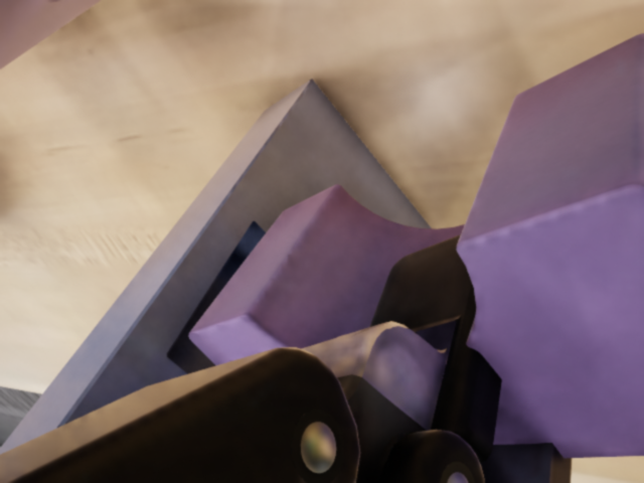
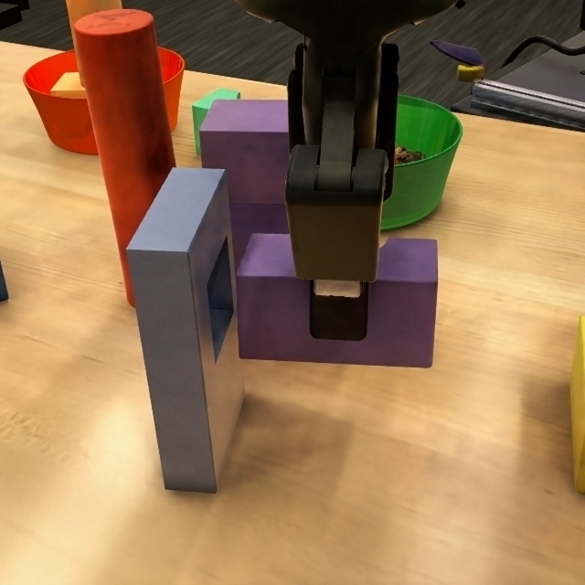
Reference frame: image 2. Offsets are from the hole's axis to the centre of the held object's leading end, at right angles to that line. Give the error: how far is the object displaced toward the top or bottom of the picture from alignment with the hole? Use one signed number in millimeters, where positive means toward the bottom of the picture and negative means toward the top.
-2 mm
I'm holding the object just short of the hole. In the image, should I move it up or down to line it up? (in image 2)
down
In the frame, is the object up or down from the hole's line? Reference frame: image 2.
It's up from the line in the frame.
